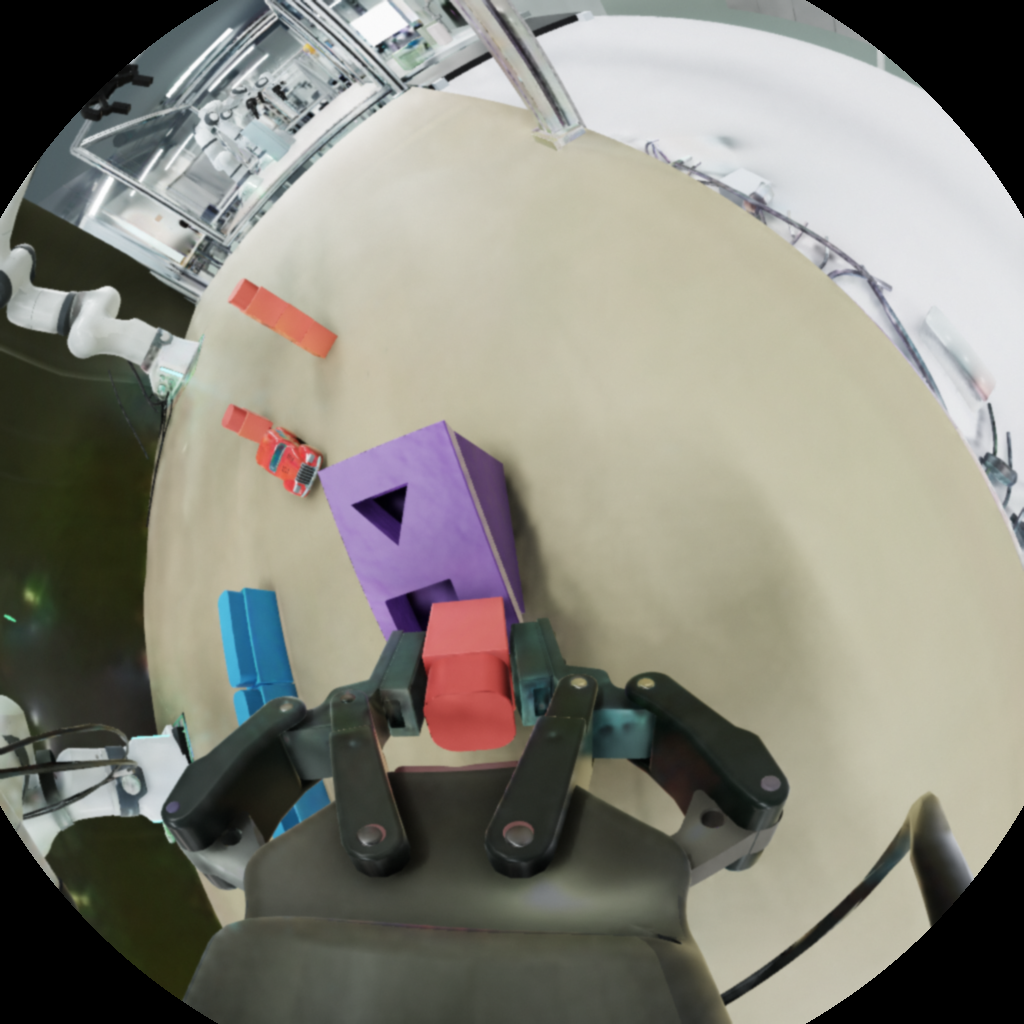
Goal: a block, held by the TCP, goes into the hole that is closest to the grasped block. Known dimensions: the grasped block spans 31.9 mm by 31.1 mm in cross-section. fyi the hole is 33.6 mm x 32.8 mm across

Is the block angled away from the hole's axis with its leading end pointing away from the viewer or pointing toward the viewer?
Toward
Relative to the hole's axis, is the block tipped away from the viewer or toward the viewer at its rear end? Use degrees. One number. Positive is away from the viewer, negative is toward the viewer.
10
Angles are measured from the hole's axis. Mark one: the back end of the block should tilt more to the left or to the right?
left
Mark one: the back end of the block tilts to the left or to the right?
right
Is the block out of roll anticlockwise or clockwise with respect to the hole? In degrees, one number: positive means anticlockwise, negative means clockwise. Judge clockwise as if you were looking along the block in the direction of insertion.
-14
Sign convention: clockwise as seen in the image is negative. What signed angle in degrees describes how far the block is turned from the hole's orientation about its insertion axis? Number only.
-14
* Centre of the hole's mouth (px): (430, 622)
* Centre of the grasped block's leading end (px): (471, 630)
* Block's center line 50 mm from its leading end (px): (470, 706)
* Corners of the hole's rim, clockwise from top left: (384, 600), (450, 578), (477, 643), (413, 663)
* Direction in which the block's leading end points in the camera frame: [-0.08, -0.29, 0.95]
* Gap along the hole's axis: 3.4 mm
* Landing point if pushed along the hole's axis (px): (472, 627)
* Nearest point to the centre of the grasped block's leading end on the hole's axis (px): (429, 625)
